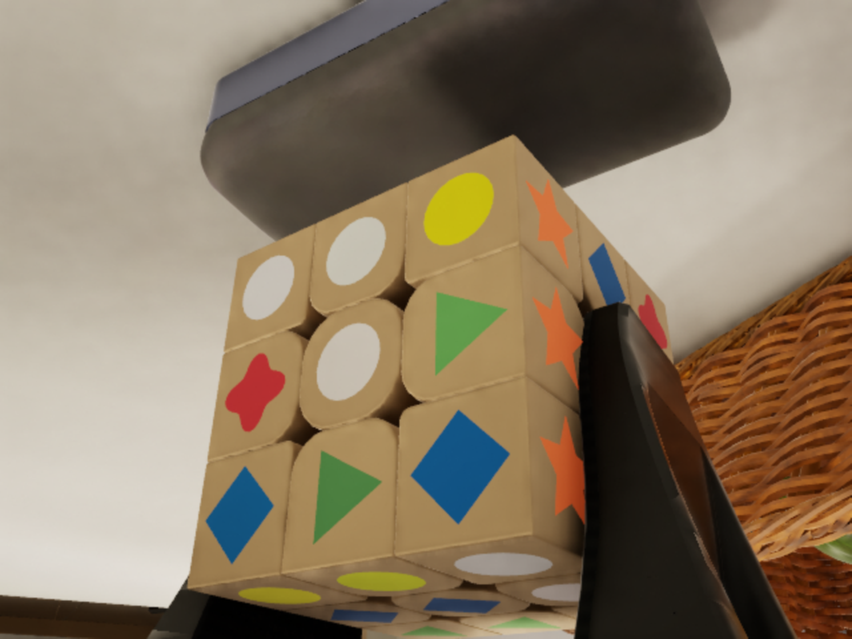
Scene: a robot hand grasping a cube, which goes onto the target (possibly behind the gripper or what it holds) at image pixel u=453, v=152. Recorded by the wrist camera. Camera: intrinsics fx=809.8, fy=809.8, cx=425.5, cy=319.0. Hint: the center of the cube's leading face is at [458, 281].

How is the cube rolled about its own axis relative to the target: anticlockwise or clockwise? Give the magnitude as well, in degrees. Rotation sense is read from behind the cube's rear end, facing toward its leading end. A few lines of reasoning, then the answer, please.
Across its leading end, its midline runs from [341, 322] to [601, 230]
Matched to the target, that would run from [334, 317] to [607, 237]
So it's rolled about 5° anticlockwise
Answer: 5° anticlockwise

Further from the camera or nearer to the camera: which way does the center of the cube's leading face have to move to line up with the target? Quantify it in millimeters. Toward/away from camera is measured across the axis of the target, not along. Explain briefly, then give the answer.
Leading end at [458, 281], target at [453, 152]
Gap along the axis ≈ 43.5 mm
Pushed straight on, it lands at [449, 109]
Its miss has a component of 43.6 px nearer to the camera
Scale that way ≈ 3.36 px/mm
Offset = 43.6 / 3.36 = 13.0 mm
Answer: 13.0 mm further

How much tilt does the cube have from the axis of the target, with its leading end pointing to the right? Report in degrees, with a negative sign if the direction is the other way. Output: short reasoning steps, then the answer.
Leading end at [458, 281]
50 mm back along its center line: [457, 563]
If it were straight, that would be at [472, 560]
The difference has a component of 15.5 px to the left
At about 6.74 px/mm, that's 15.5 / 6.74 = 2.3 mm
Its rear end leans asin(2.3 / 50) = 3° that way, so its leading end points to the right
Answer: 3

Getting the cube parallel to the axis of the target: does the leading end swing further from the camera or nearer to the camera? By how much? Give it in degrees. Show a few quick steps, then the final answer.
If it were straight, the cube would be seen about 55° from end-on
It's seen about 58° from end-on
Its rear end leans 58 - 55 = 3° further from the camera, so its leading end points nearer to the camera
Answer: 3° further

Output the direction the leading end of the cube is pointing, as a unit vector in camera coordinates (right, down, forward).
[0.02, -0.87, 0.49]

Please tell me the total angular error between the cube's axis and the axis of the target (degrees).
3
